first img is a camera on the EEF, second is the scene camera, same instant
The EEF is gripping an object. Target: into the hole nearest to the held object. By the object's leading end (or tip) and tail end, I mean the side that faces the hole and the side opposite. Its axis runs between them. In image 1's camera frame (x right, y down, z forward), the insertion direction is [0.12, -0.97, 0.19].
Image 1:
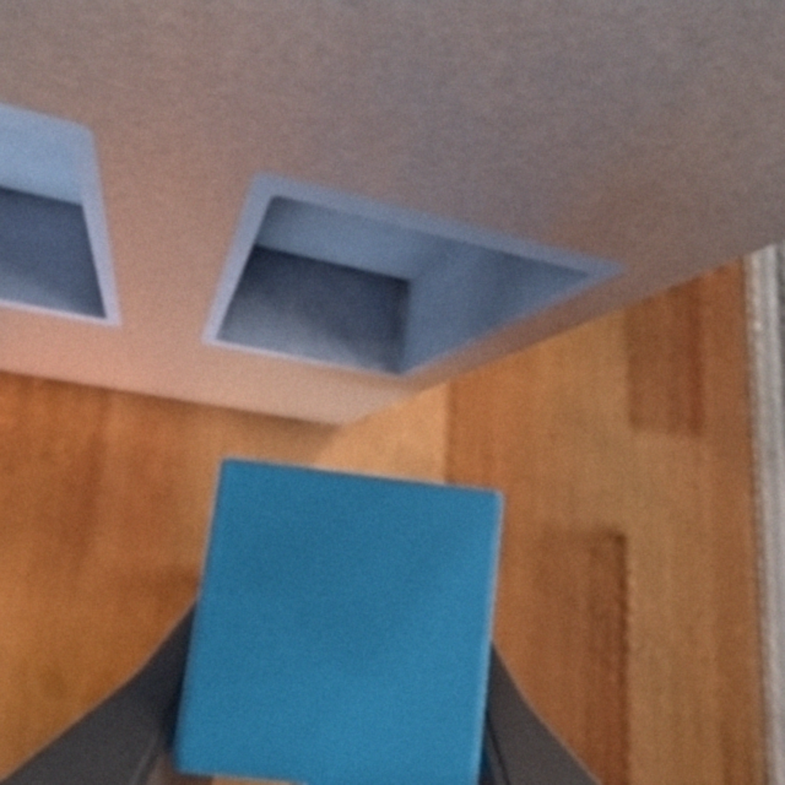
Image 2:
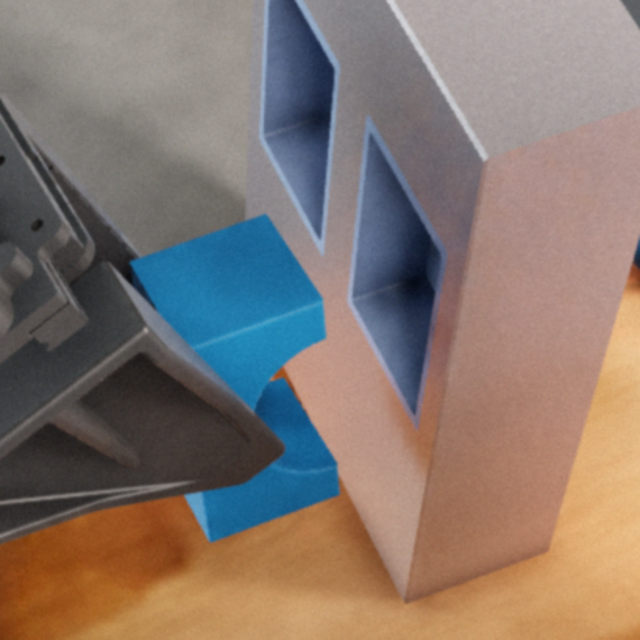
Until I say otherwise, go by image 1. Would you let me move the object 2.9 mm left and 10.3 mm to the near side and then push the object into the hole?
Not yet. Roll the object 14 degrees clockwise, as seen from its tail end. Then make that move, and push it straight in.
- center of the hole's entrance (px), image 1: [357, 315]
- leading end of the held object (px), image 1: [356, 486]
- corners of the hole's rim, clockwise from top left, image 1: [272, 193], [593, 273], [400, 375], [214, 340]
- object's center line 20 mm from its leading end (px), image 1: [338, 630]
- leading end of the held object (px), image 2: [304, 357]
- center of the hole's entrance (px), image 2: [393, 279]
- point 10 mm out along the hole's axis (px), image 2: [349, 294]
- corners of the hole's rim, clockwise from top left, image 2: [369, 130], [441, 255], [415, 417], [351, 299]
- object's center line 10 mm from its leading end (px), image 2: [260, 372]
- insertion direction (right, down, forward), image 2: [0.93, -0.33, 0.14]
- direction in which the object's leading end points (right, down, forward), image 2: [0.93, -0.33, 0.14]
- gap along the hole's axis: 22.4 mm
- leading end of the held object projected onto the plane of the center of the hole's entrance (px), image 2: [400, 323]
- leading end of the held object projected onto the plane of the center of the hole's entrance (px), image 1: [375, 337]

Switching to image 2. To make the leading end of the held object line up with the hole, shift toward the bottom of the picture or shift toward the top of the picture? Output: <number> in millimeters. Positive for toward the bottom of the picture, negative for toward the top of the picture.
-9.3
